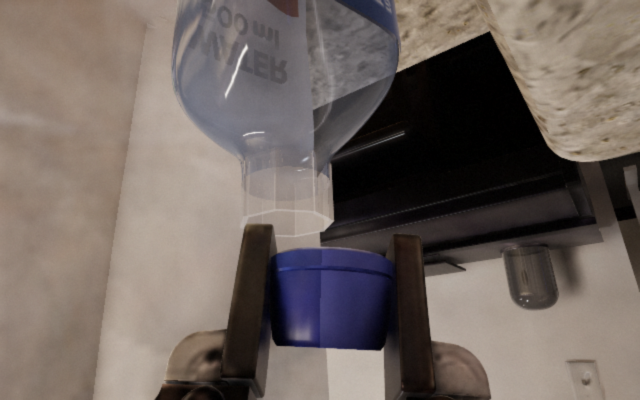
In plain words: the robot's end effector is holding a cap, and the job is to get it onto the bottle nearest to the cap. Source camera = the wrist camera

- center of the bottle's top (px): [286, 224]
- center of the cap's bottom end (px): [331, 260]
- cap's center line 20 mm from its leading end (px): [328, 341]
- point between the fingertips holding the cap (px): [331, 247]
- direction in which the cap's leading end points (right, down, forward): [0.05, -0.94, 0.34]
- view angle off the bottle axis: 73°
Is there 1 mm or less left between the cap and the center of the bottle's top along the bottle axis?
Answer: no
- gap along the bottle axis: 11.0 mm
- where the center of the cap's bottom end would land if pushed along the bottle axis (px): [329, 219]
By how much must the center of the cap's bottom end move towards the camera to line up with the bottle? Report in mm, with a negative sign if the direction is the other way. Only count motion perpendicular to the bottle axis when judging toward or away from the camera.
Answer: -3.1
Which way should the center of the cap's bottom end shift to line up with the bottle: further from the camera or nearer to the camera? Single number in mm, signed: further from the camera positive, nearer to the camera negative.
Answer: 3.1
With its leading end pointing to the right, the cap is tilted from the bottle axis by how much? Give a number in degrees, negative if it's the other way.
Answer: 5
